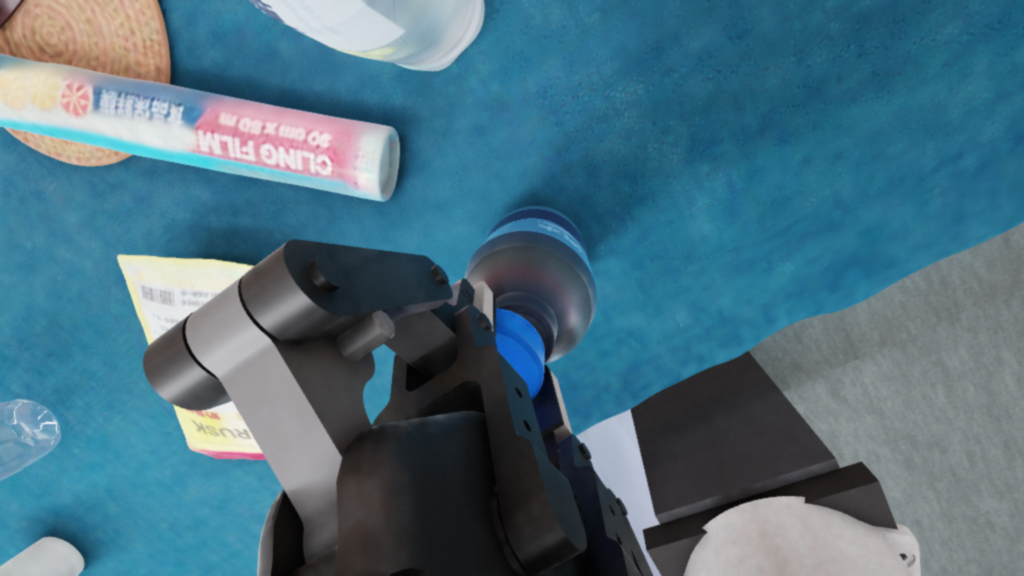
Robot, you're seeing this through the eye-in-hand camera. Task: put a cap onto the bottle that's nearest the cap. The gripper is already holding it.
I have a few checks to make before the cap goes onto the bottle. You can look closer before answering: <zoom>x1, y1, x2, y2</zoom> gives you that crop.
<zoom>420, 250, 600, 430</zoom>
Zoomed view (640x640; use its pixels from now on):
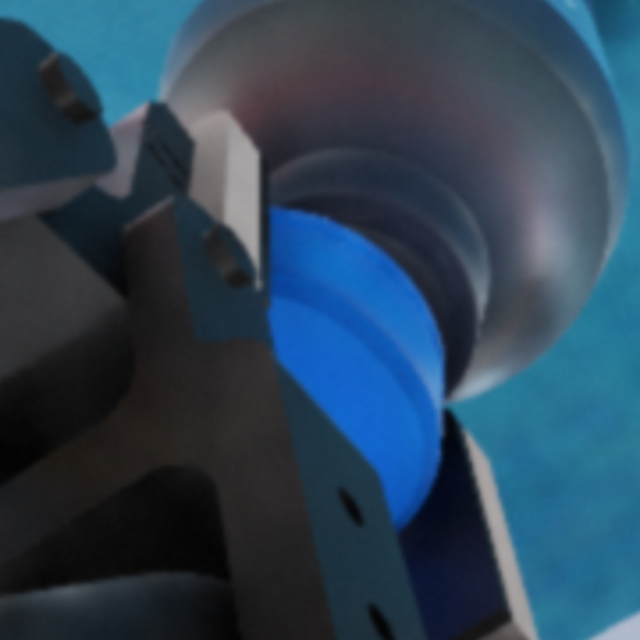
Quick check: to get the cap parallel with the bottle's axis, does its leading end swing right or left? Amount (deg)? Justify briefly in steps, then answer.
Leading end at (278, 356)
10 mm back along its center line: (270, 412)
If it were straight, that would be at (264, 405)
The difference has a component of 7.8 px right
At about 10.49 px/mm, that's 7.8 / 10.49 = 0.7 mm
Its rear end leans asin(0.7 / 10) = 4° that way, so its leading end points left
Answer: Right, 4°
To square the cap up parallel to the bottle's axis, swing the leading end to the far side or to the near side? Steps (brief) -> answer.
If it were straight, the cap would be seen about 29° from end-on
It's seen about 32° from end-on
Its rear end leans 32 - 29 = 3° to the far side, so its leading end points to the near side
Answer: Far side
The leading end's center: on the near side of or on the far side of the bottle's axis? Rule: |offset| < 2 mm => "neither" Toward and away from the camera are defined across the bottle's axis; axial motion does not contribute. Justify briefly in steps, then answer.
Leading end at (278, 356), bottle at (342, 328)
Gap along the axis ≈ 3.7 mm
Pushed straight on, it lands at (283, 339)
Its miss has a component of 26.1 px to the far side
Scale that way ≈ 8.7 px/mm
Offset = 26.1 / 8.7 = 3.0 mm
Answer: Far side
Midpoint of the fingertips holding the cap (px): (275, 360)
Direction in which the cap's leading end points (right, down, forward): [0.05, -0.40, 0.91]
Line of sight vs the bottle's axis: 27°
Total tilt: 5°
